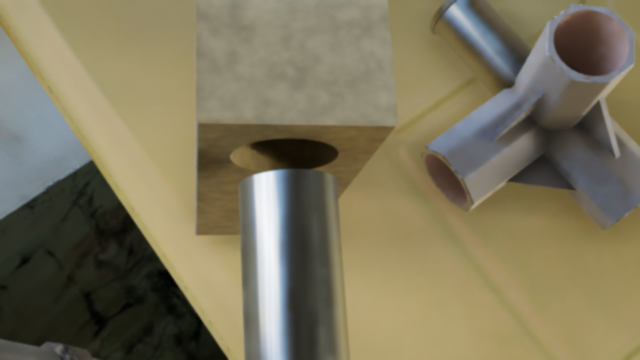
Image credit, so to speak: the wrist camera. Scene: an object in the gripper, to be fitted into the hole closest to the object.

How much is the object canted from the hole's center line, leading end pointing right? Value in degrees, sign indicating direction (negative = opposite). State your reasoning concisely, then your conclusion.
Leading end at (287, 182)
30 mm back along its center line: (295, 320)
If it were straight, that would be at (293, 320)
The difference has a component of 2.5 px right
At about 4.81 px/mm, that's 2.5 / 4.81 = 0.5 mm
Its tail end leans asin(0.5 / 30) = 1° that way, so its leading end points left
Answer: -1
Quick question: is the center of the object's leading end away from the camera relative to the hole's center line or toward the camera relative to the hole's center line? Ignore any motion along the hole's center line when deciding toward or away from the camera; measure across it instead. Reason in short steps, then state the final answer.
Leading end at (287, 182), hole at (284, 156)
Gap along the axis ≈ 7.2 mm
Pushed straight in, it lands at (286, 151)
Its miss has a component of 5.1 px toward the camera
Scale that way ≈ 1.38 px/mm
Offset = 5.1 / 1.38 = 3.7 mm
Answer: toward
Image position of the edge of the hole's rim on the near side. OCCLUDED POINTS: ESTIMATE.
(283, 138)
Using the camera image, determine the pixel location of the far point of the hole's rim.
(285, 172)
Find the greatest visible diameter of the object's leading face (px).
98
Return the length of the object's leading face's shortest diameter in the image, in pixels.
27
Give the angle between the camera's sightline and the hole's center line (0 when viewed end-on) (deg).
72
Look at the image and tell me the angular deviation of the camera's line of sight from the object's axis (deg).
74
